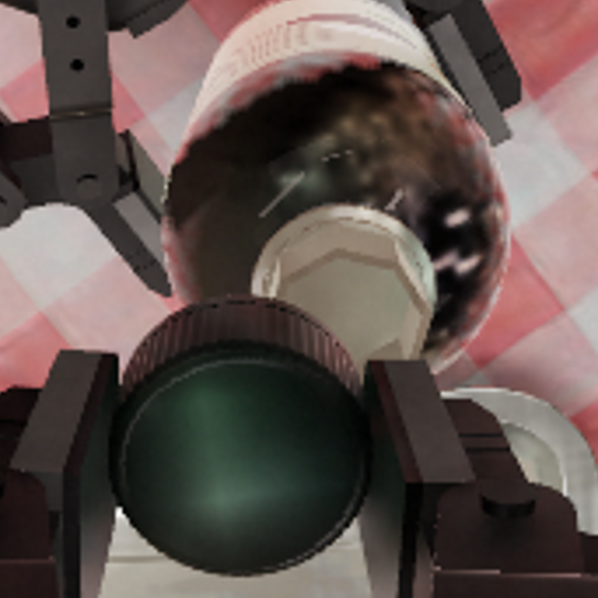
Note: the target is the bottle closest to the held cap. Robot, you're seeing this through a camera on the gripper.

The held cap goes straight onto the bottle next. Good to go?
No. Shift the held cap 14 mm right and 2 mm away from the camera. Then slide it straight on.
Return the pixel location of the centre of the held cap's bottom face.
[241, 408]
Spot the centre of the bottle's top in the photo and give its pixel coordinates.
[347, 328]
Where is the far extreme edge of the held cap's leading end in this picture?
[244, 515]
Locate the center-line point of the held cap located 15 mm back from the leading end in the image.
[240, 460]
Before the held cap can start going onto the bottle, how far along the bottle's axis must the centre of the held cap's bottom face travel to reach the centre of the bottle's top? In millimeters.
33 mm
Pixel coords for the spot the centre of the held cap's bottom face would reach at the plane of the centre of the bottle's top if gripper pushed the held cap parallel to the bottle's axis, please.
[249, 317]
